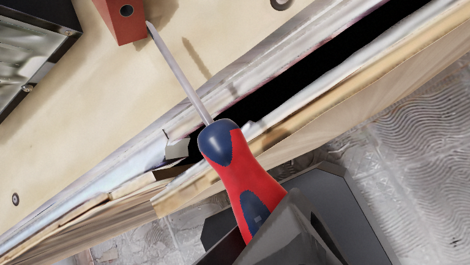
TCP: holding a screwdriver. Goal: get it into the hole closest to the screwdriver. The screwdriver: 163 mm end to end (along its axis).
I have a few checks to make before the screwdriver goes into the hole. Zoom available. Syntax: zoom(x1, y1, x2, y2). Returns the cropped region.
zoom(90, 0, 190, 100)
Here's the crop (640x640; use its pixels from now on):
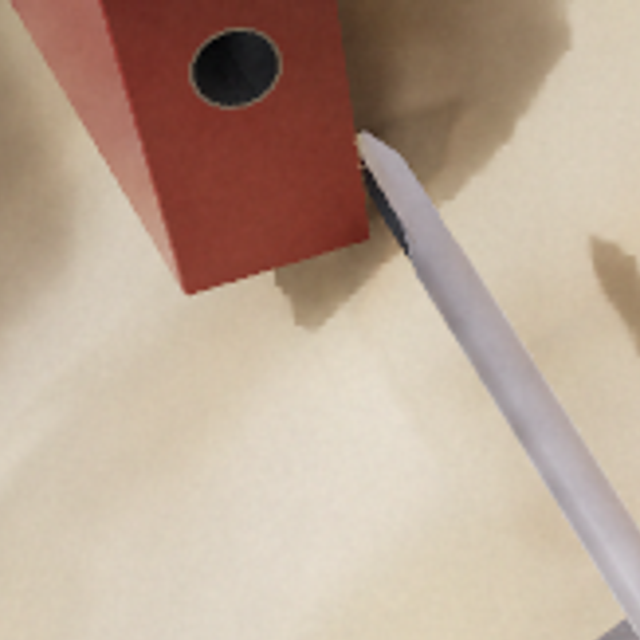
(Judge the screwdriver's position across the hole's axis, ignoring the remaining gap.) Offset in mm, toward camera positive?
3.8 mm
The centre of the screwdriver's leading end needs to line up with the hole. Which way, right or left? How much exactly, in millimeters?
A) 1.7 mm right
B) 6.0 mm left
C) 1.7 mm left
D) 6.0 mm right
B
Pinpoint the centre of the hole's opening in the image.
(236,69)
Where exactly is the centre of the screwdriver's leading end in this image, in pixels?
(360,135)
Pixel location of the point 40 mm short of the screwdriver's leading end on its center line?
(580,487)
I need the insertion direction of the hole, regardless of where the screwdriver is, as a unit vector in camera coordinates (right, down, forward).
[-0.54, -0.80, 0.25]
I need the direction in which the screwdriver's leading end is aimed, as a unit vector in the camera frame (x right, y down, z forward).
[-0.53, -0.81, 0.25]
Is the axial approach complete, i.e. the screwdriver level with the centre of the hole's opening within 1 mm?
no
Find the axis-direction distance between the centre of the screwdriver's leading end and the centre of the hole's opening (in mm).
16.6 mm
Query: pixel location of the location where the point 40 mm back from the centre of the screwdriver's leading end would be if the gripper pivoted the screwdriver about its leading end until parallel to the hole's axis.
(587,483)
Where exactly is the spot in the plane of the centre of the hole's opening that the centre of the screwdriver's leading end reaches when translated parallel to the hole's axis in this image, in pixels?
(275,5)
